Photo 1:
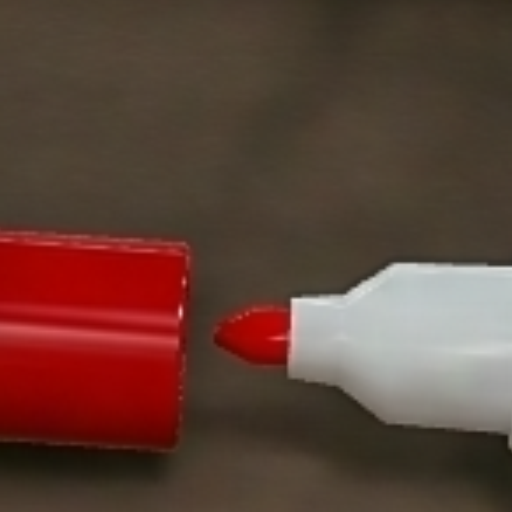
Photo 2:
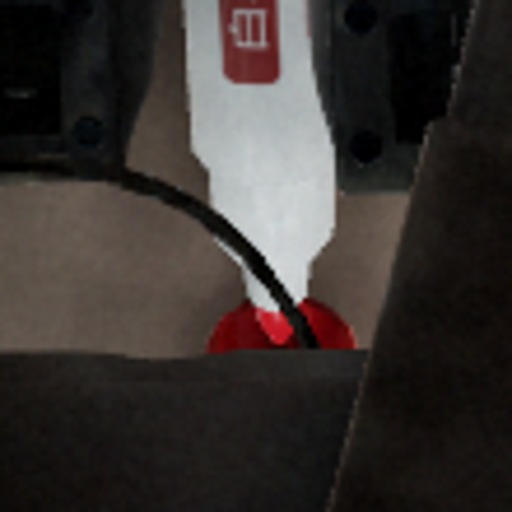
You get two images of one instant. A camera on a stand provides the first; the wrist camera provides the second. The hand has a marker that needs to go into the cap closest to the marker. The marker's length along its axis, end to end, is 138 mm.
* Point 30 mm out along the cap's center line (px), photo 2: (267, 96)
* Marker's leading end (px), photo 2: (279, 338)
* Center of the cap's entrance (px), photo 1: (183, 347)
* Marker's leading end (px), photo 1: (215, 333)
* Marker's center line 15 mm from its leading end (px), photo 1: (402, 344)
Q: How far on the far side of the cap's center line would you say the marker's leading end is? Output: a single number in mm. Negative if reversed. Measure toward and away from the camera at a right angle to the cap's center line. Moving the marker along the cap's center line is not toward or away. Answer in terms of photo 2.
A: -1.6
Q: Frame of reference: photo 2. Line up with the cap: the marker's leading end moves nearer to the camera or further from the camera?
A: Further
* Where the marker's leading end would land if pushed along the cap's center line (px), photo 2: (280, 358)
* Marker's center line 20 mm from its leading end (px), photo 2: (271, 172)
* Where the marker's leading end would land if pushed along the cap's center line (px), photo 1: (184, 331)
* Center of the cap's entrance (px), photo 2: (280, 347)
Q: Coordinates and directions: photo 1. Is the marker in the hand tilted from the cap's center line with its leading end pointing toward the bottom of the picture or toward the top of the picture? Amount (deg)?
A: 1° down
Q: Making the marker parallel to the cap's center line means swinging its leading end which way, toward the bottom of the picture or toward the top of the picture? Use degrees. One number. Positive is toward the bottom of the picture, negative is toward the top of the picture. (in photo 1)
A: -1
